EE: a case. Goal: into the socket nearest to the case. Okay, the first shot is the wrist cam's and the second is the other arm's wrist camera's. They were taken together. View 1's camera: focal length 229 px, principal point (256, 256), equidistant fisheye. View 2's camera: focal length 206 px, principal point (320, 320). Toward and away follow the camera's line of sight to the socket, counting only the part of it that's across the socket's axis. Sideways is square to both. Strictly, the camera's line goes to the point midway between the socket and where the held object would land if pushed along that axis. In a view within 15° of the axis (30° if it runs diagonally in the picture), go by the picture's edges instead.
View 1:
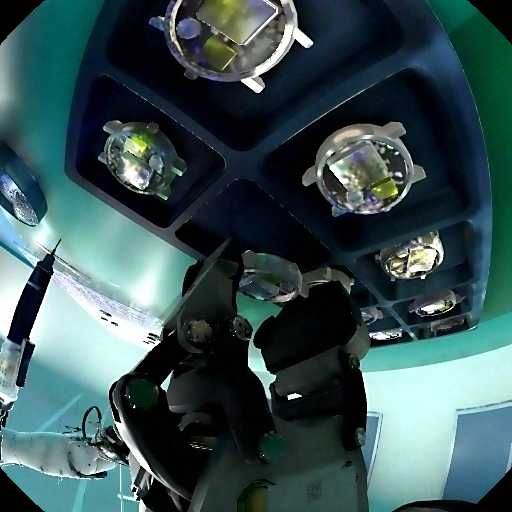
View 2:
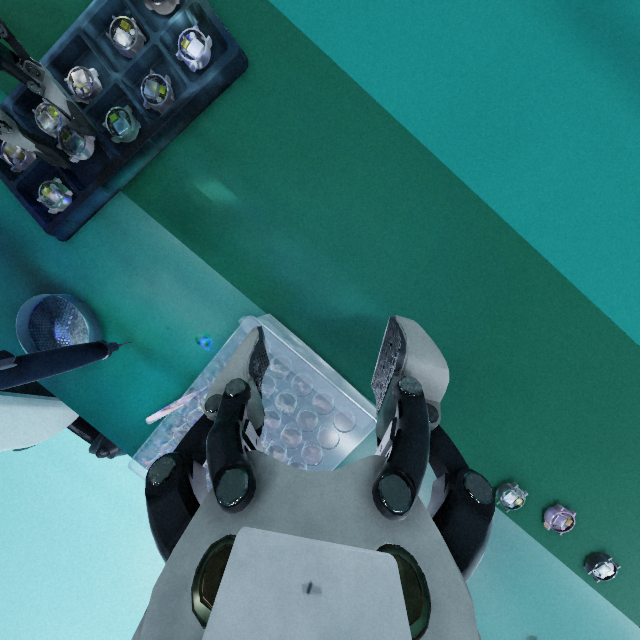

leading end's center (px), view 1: (267, 271)
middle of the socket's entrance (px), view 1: (249, 245)
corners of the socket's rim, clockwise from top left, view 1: (172, 235), (243, 173), (336, 257), (252, 283)
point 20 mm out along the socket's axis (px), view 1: (240, 280)
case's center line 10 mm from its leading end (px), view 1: (263, 288)
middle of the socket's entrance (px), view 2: (80, 156)
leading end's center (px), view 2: (81, 145)
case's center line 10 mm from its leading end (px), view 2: (71, 139)
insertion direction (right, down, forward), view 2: [0.04, -0.12, 0.99]
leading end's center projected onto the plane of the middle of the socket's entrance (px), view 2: (88, 149)
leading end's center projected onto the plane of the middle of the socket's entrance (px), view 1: (269, 259)
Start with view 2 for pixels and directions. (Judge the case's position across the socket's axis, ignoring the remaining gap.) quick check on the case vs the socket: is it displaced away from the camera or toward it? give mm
toward the camera, 6.2 mm
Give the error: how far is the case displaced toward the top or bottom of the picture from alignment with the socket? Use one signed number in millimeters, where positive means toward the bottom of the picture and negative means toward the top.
-13.8 mm
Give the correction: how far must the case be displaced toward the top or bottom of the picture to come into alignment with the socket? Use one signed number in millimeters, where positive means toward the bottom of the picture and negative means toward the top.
+13.8 mm
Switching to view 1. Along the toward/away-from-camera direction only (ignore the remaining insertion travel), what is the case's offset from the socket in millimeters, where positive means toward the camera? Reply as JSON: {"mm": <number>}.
{"mm": -9.3}
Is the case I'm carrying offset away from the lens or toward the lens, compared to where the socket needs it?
It's offset away from the lens.
